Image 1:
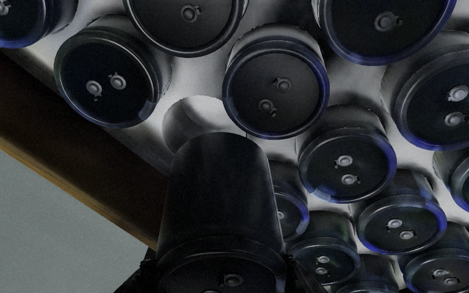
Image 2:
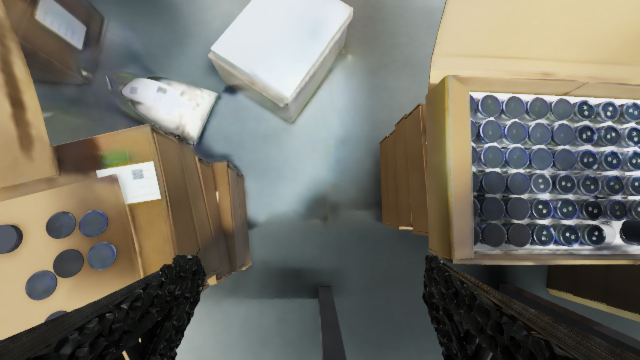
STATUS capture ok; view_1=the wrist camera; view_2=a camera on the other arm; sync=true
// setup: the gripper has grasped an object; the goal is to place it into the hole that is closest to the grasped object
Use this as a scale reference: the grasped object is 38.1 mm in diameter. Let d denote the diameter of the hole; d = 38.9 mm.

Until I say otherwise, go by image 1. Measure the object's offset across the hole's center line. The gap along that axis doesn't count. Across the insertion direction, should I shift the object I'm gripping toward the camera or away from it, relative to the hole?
I should shift it away from the camera.

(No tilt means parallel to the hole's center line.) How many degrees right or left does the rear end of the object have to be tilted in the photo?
8.4° left.

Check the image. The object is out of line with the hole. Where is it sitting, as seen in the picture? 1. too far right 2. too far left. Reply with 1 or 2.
1

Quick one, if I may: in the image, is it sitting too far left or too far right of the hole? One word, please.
right
